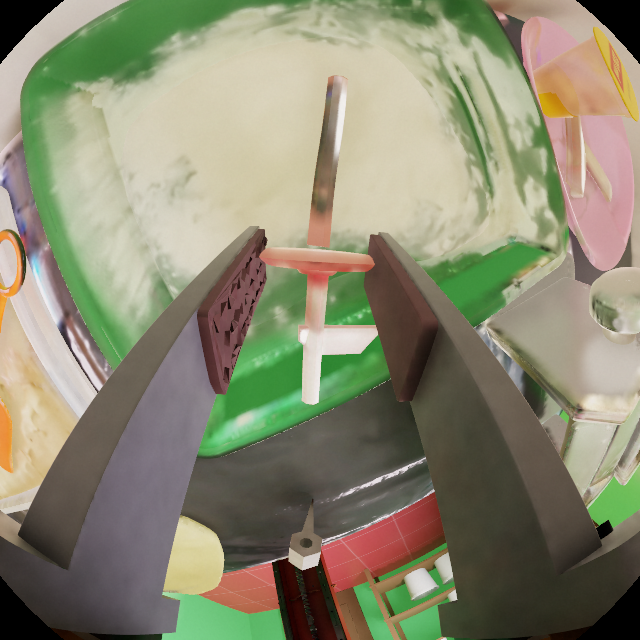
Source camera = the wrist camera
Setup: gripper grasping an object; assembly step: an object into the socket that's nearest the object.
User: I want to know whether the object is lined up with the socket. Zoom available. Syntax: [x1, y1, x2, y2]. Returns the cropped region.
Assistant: [80, 240, 420, 580]
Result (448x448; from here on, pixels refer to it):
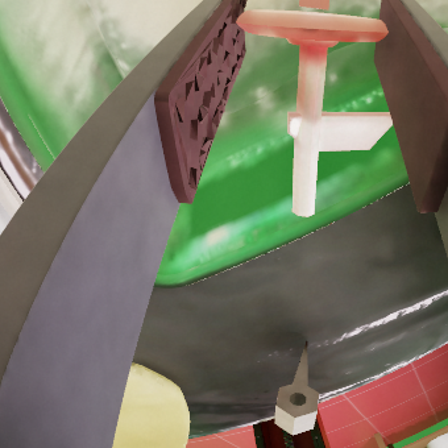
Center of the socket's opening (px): (297, 399)
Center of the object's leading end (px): (303, 211)
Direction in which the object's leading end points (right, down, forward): [-0.08, 0.96, 0.28]
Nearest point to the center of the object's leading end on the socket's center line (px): (322, 204)
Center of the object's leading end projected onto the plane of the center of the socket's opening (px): (285, 406)
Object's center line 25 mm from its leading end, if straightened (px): (310, 131)

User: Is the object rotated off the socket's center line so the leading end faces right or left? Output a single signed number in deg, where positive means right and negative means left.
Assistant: 1

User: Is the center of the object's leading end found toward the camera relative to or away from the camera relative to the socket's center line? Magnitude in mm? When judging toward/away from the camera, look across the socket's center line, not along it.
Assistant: 5 mm toward
